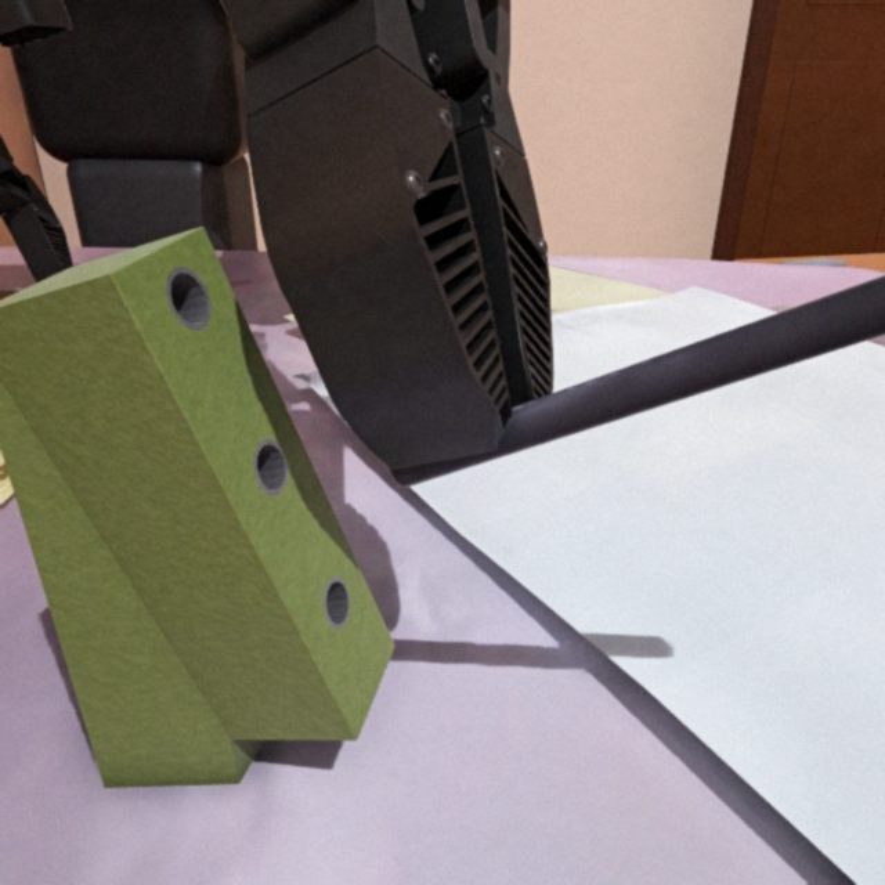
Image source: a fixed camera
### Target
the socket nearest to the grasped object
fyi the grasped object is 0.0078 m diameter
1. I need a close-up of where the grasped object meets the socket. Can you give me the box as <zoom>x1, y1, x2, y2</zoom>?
<zoom>190, 350, 450, 610</zoom>
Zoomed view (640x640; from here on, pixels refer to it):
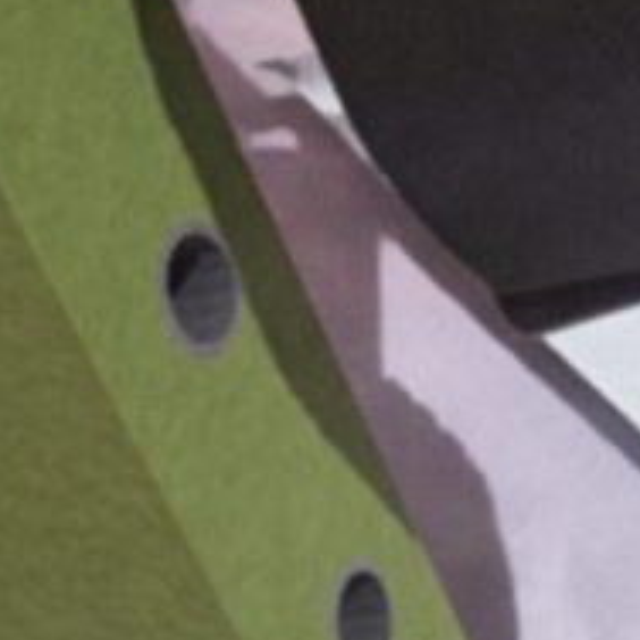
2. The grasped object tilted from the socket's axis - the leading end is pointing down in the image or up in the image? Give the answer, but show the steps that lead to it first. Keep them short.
Leading end at (515, 293)
10 mm back along its center line: (619, 258)
If it were straight, that would be at (631, 276)
The difference has a component of 19.9 px up in the image
At about 12.93 px/mm, that's 19.9 / 12.93 = 1.5 mm
Its tail end leans asin(1.5 / 10) = 9° that way, so its leading end points down in the image
Answer: down
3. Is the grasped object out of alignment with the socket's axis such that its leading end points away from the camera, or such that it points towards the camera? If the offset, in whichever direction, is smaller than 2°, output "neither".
away
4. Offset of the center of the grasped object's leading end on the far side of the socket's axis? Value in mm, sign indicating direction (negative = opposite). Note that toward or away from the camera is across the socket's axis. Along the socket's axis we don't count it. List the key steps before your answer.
Leading end at (515, 293), socket at (202, 289)
Gap along the axis ≈ 24.0 mm
Pushed straight in, it lands at (260, 329)
Its miss has a component of 51.8 px away from the camera
Scale that way ≈ 6.9 px/mm
Offset = 51.8 / 6.9 = 7.5 mm
Answer: 7.5
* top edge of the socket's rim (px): (193, 232)
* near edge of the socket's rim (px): (167, 293)
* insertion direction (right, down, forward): [-0.92, 0.14, 0.36]
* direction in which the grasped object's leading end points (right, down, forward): [-0.83, 0.29, 0.48]
